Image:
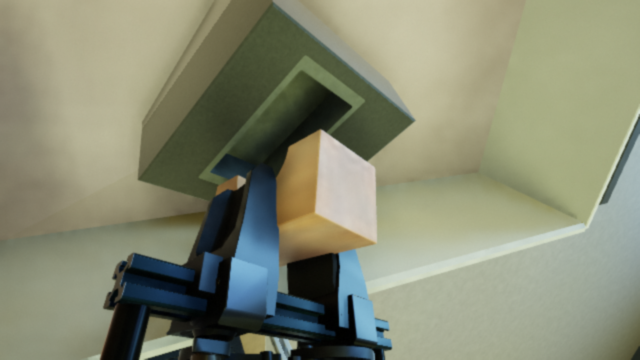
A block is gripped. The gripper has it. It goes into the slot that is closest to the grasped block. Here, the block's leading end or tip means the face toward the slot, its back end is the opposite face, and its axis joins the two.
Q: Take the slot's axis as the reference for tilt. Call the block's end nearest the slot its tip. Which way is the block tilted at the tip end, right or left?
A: Right
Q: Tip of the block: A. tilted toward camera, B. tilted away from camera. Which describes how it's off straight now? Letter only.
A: A
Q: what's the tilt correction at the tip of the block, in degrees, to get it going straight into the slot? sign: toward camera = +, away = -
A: -8°
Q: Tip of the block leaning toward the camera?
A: Yes
